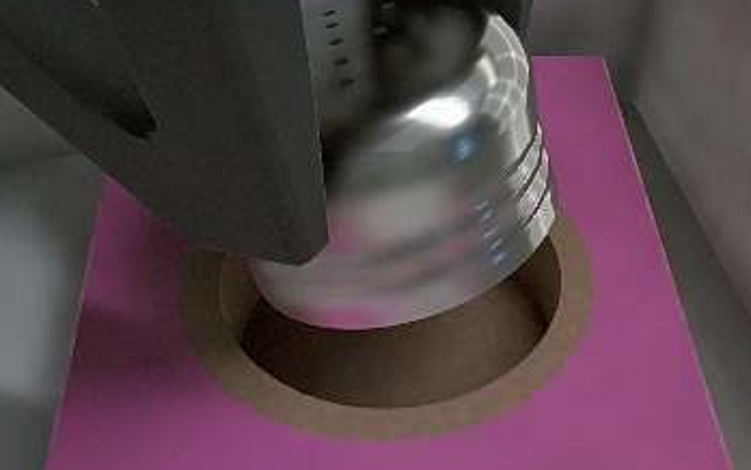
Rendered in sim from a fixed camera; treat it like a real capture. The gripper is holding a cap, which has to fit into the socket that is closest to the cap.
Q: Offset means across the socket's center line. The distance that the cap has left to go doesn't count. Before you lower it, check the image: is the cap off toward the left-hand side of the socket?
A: No

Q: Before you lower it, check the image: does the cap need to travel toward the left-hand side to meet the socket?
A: Yes

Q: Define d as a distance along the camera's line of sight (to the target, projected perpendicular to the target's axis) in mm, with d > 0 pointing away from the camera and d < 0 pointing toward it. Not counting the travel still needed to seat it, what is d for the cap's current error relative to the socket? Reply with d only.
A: 1.1
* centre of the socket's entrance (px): (396, 271)

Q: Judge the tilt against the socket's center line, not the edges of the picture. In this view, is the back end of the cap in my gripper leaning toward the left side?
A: Yes

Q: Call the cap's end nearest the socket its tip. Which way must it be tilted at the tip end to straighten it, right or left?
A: left
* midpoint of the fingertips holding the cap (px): (377, 142)
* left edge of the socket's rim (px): (219, 279)
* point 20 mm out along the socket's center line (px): (387, 132)
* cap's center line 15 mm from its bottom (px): (360, 100)
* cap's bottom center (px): (407, 221)
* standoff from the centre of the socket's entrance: 6.7 mm
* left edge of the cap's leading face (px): (255, 260)
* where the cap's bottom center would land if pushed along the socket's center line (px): (409, 264)

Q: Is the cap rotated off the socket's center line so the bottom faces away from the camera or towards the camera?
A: towards

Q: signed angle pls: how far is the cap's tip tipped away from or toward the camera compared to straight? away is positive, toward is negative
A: -10°
